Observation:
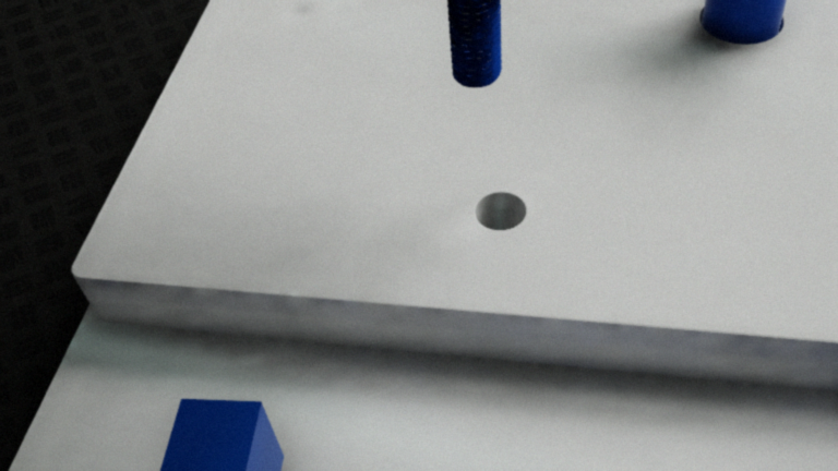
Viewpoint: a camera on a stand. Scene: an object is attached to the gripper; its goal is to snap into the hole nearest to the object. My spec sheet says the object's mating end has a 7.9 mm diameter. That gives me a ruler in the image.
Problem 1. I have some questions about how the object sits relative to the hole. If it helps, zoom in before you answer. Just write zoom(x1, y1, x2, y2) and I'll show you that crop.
zoom(340, 0, 650, 310)
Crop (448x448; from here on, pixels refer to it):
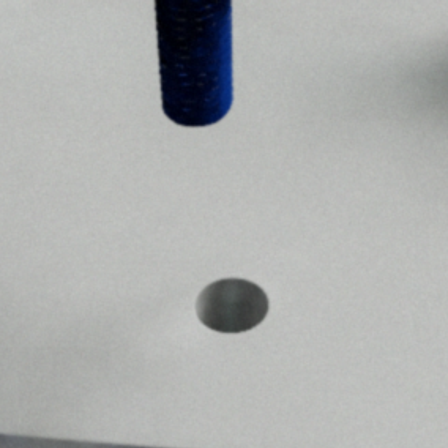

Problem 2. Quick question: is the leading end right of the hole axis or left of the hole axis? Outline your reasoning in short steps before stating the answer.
Leading end at [197, 104], hole at [231, 304]
Gap along the axis ≈ 27.0 mm
Pushed straight in, it lands at [206, 270]
Its miss has a component of 23.9 px left
Scale that way ≈ 7.98 px/mm
Offset = 23.9 / 7.98 = 3.0 mm
Answer: left

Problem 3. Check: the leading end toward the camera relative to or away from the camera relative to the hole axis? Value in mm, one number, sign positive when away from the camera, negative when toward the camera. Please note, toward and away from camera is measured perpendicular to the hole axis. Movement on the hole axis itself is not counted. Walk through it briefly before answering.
Leading end at [197, 104], hole at [231, 304]
Gap along the axis ≈ 27.0 mm
Pushed straight in, it lands at [206, 270]
Its miss has a component of 34.9 px away from the camera
Scale that way ≈ 5.84 px/mm
Offset = 34.9 / 5.84 = 6.0 mm
Answer: 6.0

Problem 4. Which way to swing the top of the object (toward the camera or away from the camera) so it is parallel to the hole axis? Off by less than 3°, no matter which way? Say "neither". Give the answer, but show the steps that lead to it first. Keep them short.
If it were straight, the object would be seen about 51° from end-on
It's seen about 45° from end-on
Its top leans 51 - 45 = 6° toward the camera, so its leading end points away from the camera
Answer: away

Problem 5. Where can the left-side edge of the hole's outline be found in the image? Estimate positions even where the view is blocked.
[194, 306]

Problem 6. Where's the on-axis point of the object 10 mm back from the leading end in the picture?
[194, 36]

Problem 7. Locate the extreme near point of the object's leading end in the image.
[198, 130]

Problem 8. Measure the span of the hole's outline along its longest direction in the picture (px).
73

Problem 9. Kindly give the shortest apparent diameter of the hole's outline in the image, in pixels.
54

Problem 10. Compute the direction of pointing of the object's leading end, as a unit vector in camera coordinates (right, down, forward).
[0.08, 0.58, 0.81]

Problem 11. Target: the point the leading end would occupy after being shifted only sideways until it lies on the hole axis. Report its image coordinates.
[226, 138]

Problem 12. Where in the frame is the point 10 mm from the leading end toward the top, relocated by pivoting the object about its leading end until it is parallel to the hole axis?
[193, 31]
